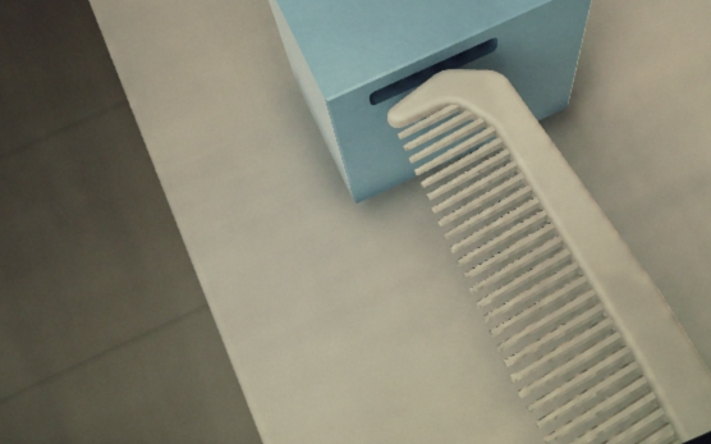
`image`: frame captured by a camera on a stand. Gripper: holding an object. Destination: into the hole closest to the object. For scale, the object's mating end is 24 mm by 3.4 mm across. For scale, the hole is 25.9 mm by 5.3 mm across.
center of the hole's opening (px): (433, 71)
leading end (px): (438, 74)
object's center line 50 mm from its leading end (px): (570, 317)
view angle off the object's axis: 59°
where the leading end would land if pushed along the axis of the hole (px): (433, 64)
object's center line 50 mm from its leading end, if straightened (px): (575, 321)
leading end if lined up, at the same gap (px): (439, 81)
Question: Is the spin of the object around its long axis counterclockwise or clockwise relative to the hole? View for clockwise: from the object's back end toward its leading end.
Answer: clockwise
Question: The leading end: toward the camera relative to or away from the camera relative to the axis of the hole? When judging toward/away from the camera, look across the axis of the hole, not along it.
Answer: toward
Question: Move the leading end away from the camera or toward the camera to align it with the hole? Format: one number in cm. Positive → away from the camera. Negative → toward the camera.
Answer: +0.28
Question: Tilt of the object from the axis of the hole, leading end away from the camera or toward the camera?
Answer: away
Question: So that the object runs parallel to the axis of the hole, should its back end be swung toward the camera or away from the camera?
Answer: away
